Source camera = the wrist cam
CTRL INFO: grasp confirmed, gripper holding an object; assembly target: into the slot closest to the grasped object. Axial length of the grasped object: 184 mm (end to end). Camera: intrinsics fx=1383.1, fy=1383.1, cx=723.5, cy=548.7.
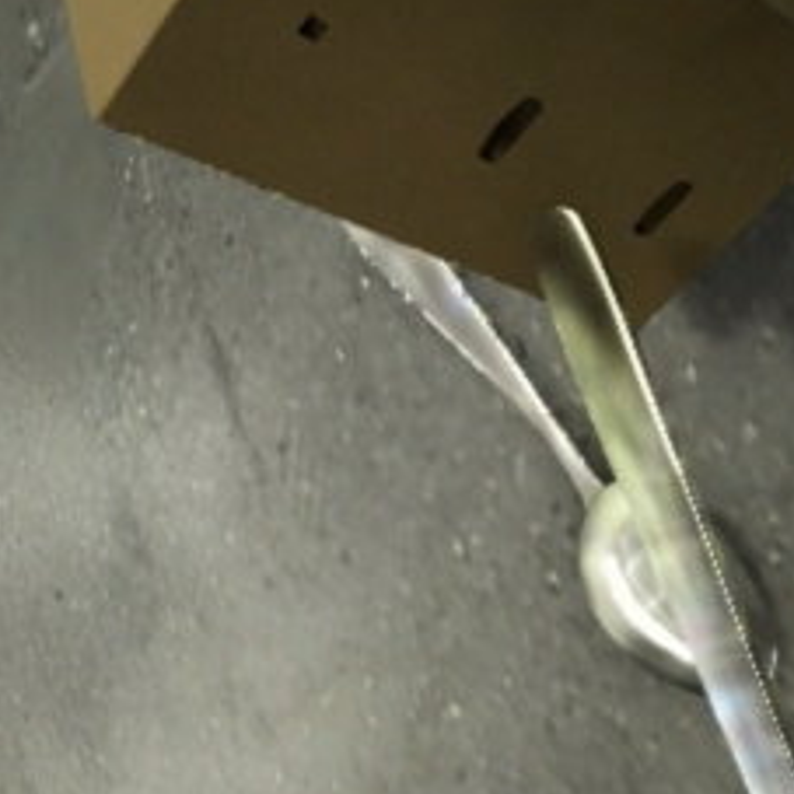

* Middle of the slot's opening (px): x=509, y=129
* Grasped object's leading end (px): x=547, y=219
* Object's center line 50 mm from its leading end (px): x=647, y=453
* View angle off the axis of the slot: 43°
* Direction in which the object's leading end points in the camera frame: [-0.33, -0.74, 0.58]
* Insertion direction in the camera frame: [-0.36, -0.80, 0.47]
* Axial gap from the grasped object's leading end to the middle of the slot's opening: 15.4 mm
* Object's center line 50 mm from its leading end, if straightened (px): x=661, y=479
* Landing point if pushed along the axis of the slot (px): x=517, y=150
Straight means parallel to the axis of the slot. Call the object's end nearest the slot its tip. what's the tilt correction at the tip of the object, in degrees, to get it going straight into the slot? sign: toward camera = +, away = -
+7°
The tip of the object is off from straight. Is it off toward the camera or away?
away
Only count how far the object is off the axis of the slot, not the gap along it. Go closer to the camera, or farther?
Closer.
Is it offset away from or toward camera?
Away
